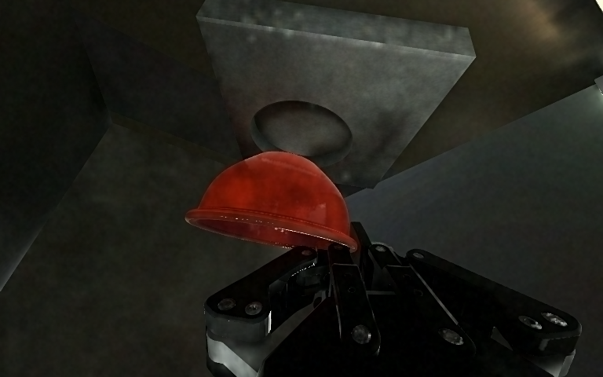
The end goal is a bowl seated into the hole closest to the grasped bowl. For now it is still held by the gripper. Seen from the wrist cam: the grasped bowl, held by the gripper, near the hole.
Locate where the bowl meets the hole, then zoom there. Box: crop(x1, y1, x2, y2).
crop(150, 40, 420, 310)
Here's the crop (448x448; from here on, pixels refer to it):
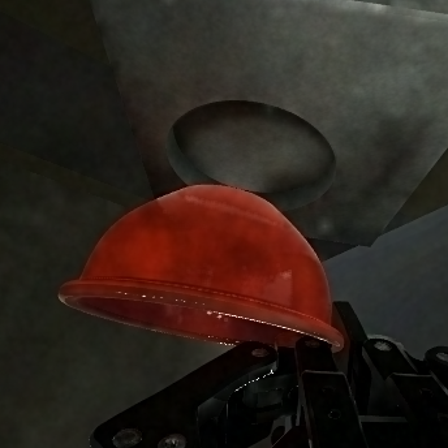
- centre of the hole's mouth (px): (249, 167)
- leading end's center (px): (227, 210)
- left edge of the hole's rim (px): (166, 149)
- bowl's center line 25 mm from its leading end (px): (216, 263)
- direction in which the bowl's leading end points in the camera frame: [0.16, -0.93, 0.33]
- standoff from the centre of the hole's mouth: 25 mm
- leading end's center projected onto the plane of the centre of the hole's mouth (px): (236, 165)
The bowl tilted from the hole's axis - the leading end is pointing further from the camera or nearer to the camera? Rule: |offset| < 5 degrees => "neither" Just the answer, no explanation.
nearer
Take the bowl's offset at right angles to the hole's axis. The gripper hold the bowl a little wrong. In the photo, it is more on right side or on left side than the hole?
Left side
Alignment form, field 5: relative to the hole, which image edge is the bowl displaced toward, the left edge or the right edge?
Left edge
